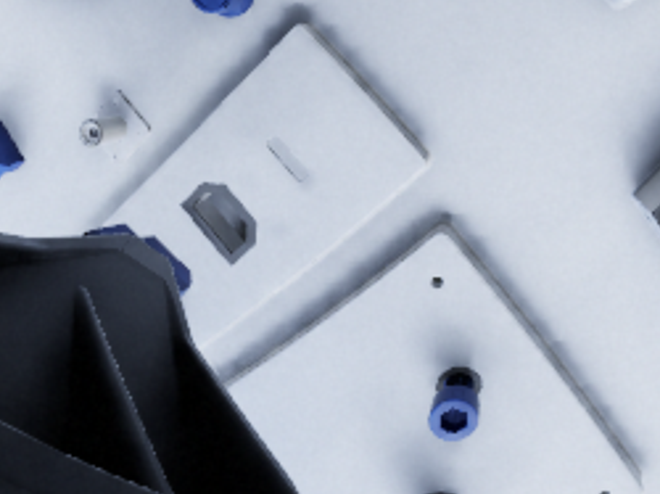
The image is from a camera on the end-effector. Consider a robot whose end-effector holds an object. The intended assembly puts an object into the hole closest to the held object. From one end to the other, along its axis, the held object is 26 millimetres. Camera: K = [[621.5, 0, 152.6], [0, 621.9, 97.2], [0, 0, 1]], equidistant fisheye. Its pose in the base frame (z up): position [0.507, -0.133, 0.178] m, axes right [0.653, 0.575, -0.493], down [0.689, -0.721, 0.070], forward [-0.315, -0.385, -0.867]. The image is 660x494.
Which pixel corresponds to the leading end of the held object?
[163, 265]
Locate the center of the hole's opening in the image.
[221, 219]
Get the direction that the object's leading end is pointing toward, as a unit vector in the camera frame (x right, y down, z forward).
[0.47, 0.06, 0.88]
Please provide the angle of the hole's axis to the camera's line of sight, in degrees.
27.7
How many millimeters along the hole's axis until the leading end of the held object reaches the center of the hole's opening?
35.6 mm
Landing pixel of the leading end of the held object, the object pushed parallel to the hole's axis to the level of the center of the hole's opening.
[222, 227]
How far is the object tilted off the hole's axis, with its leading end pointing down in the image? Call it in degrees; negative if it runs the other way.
7.6
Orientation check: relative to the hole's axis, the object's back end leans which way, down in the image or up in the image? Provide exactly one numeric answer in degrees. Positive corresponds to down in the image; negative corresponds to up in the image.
-7.6
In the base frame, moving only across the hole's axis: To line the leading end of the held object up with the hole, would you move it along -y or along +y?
+y
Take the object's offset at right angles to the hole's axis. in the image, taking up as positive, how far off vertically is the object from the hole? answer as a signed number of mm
-2.3 mm
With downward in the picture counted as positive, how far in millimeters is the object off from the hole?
+2.3 mm
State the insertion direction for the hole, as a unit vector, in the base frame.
[0.00, 0.00, -1.00]
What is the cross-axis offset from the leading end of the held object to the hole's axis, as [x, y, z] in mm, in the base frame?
[-1.7, 1.5, 0.0]
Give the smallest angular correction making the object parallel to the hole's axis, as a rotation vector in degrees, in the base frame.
[7, 4, 0]
